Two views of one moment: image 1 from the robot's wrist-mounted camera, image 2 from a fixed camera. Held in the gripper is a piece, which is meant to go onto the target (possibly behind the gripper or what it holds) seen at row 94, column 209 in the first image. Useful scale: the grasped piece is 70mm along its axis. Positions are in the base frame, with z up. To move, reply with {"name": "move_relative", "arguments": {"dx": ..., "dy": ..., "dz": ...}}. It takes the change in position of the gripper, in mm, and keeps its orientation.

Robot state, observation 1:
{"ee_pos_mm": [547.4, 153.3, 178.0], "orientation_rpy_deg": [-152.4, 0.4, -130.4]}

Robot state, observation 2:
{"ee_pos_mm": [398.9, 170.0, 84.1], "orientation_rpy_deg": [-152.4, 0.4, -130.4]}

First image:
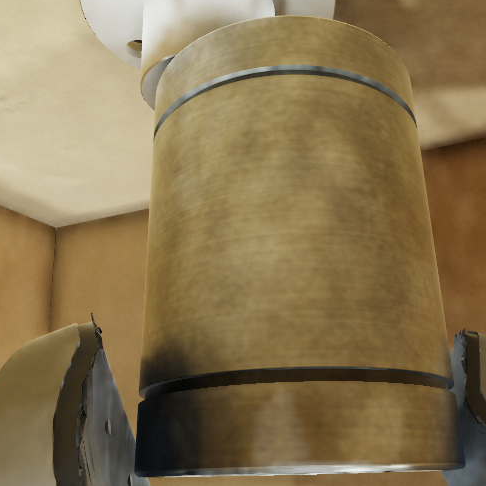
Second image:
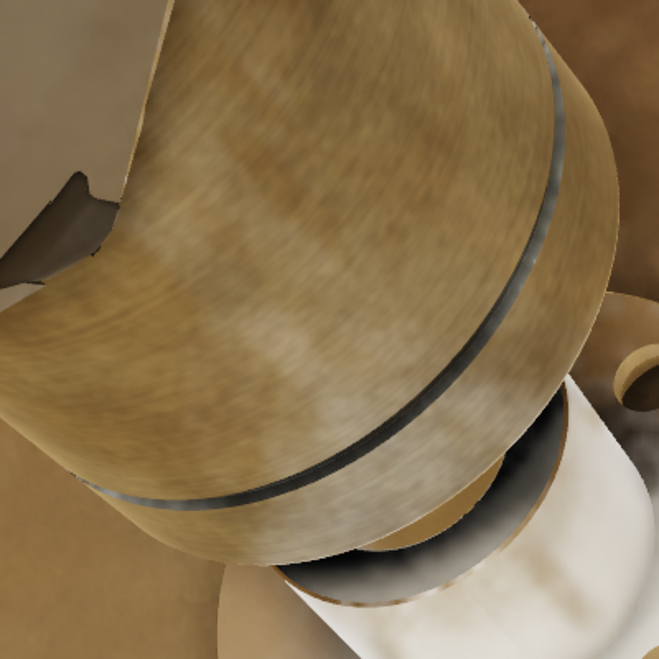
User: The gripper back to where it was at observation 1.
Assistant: {"name": "move_relative", "arguments": {"dx": 148.5, "dy": -16.7, "dz": 93.9}}
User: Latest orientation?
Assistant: [-152.4, 0.4, -130.4]
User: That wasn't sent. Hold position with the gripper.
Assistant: {"name": "move_relative", "arguments": {"dx": 0.0, "dy": 0.0, "dz": 0.0}}
